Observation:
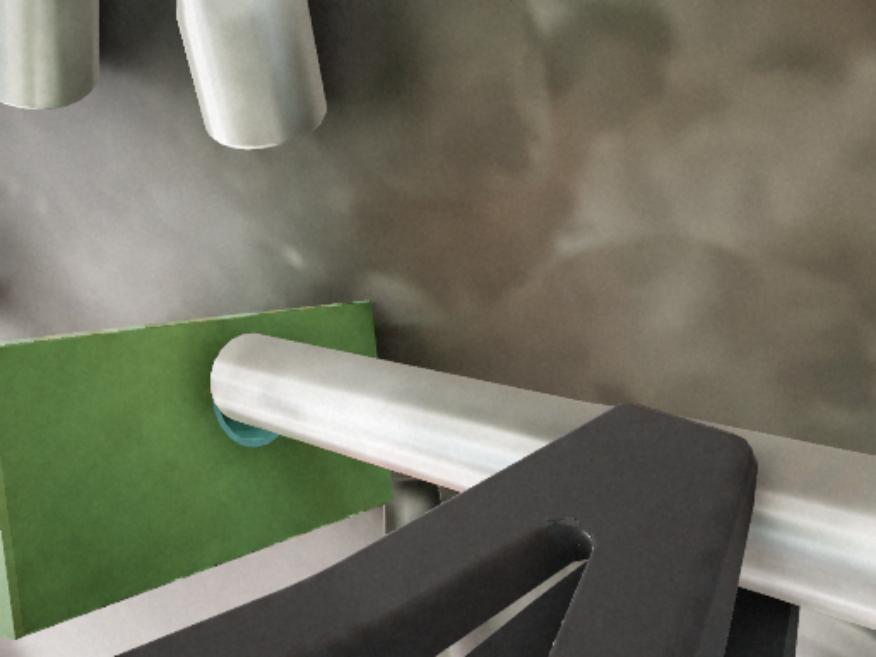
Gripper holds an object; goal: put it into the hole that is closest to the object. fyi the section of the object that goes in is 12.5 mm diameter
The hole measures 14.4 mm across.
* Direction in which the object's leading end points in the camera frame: [-0.70, -0.12, 0.70]
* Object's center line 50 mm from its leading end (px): [506, 445]
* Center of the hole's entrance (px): [254, 391]
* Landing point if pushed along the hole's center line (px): [225, 376]
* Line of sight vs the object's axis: 35.6°
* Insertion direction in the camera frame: [-0.79, 0.06, 0.61]
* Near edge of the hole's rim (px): [216, 393]
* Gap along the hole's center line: 4 mm
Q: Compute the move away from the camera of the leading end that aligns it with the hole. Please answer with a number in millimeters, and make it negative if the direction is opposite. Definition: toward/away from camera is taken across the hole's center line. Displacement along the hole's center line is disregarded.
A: +6
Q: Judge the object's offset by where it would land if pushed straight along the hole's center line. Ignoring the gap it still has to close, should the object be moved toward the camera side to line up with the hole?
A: No
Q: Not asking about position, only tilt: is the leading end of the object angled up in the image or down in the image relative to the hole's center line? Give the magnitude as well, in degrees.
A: Up, 10.5°
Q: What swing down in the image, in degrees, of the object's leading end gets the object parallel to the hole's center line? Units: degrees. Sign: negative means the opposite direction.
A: +10.5
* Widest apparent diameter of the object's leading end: 88 px
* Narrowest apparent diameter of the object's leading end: 72 px
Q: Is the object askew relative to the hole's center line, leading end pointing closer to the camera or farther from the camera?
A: Farther
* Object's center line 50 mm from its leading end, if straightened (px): [543, 360]
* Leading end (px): [242, 375]
